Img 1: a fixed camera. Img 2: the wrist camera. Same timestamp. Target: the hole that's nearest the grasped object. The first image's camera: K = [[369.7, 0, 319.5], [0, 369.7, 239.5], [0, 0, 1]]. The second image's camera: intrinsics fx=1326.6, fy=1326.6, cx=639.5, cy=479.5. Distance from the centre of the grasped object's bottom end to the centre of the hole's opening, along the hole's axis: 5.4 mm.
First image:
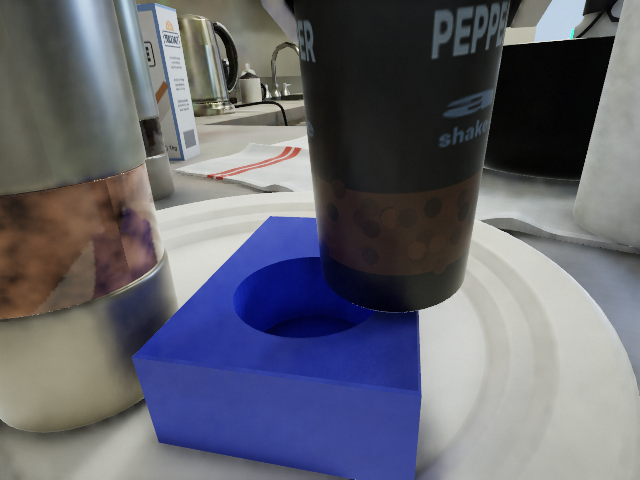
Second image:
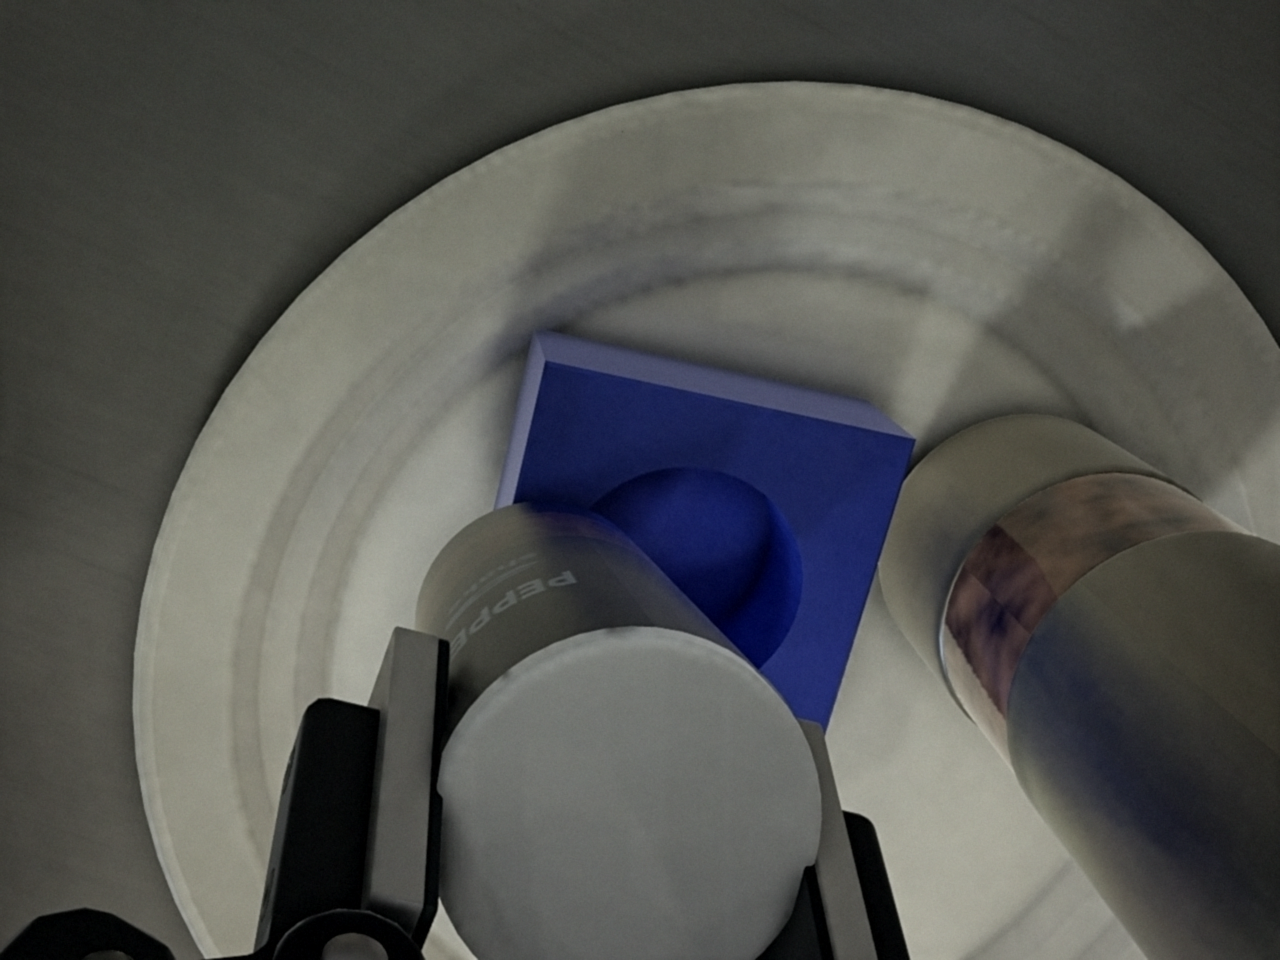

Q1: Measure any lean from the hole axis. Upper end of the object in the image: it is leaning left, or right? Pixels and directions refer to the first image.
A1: left

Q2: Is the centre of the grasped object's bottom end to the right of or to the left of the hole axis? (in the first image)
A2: right

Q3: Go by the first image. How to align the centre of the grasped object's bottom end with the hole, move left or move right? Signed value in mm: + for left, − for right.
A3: 23.6

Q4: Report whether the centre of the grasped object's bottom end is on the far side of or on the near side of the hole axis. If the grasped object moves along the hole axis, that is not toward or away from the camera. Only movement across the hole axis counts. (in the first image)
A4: far side

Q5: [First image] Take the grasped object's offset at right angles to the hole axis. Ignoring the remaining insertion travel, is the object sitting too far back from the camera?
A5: Yes.

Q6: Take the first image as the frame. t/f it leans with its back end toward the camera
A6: true

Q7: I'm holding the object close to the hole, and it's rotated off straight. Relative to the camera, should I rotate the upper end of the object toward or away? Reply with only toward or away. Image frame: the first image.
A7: away
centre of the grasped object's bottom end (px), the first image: (390, 265)
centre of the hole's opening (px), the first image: (308, 290)
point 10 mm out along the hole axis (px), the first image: (306, 258)
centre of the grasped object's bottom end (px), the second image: (539, 621)
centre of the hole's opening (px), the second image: (679, 587)
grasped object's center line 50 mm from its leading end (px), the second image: (581, 716)
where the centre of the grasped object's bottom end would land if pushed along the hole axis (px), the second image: (537, 608)
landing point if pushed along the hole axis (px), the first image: (390, 281)

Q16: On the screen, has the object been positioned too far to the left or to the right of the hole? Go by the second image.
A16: It has been positioned too far to the left.
